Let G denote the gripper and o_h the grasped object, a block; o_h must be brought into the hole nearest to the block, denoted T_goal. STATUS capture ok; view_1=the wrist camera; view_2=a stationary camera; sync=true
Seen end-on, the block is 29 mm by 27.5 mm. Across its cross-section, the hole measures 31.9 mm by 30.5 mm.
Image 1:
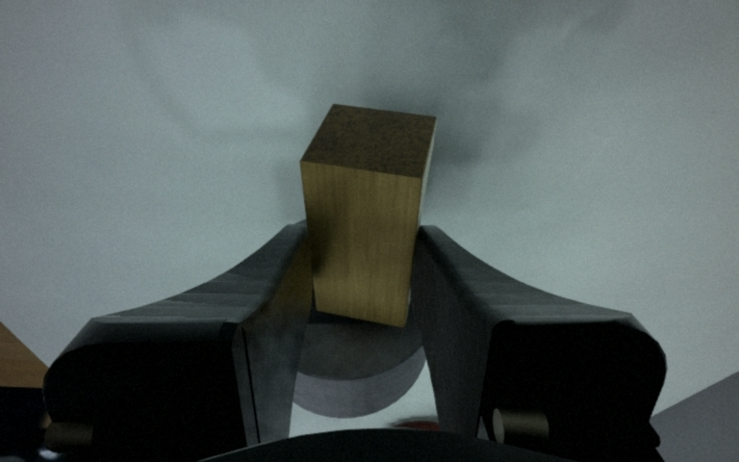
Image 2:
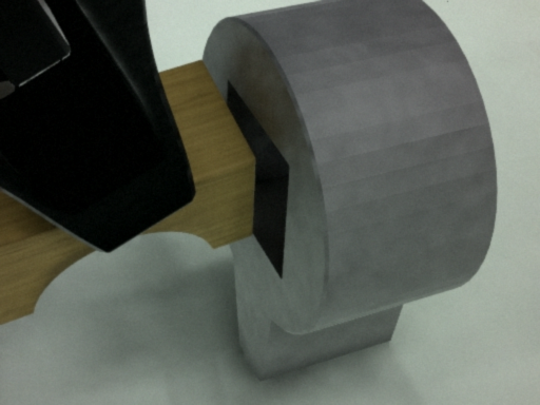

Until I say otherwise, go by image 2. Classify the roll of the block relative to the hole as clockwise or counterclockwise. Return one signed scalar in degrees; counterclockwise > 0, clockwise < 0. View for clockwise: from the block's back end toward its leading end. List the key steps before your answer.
Across its leading end, its midline runs from [202, 100] to [255, 200]
Matched to the hole, that would run from [203, 112] to [254, 189]
So it's rolled about 14° clockwise
So: -14

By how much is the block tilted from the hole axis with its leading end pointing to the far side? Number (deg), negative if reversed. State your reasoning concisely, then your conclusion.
If it were straight, the block would be seen about 72° from end-on
It's seen about 76° from end-on
Its back end leans 76 - 72 = 4° to the far side, so its leading end points to the near side
So: -4

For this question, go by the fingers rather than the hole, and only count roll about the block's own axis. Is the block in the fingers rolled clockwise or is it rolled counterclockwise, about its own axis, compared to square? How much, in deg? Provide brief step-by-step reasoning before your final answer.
Across its leading end, its midline runs from [202, 100] to [255, 200]
Square in the fingers, that would run from [203, 112] to [254, 189]
So it's rolled about 14° clockwise
So: clockwise, 14 degrees

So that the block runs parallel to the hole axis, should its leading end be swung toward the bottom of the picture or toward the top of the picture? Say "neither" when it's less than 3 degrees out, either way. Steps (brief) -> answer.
Leading end at [227, 148]
30 mm back along its center line: [93, 193]
If it were straight, that would be at [90, 180]
The difference has a component of 13.3 px toward the bottom of the picture
At about 4.9 px/mm, that's 13.3 / 4.9 = 2.7 mm
Its back end leans asin(2.7 / 30) = 5° that way, so its leading end points toward the top of the picture
So: down

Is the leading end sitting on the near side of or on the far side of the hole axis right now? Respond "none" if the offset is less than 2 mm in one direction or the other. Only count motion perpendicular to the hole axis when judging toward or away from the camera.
far side
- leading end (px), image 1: [369, 285]
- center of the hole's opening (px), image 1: [344, 283]
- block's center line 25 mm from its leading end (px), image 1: [370, 233]
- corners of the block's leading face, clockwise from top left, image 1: [338, 249], [417, 263], [404, 327], [315, 310]
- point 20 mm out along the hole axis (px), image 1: [343, 248]
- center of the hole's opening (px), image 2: [254, 179]
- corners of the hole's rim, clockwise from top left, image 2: [227, 78], [289, 165], [282, 280], [225, 189]
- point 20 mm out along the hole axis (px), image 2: [163, 200]
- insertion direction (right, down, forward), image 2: [0.92, -0.23, 0.33]
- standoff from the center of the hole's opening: 2.7 mm
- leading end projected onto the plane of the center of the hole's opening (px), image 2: [239, 146]
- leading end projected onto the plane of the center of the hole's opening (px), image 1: [369, 289]
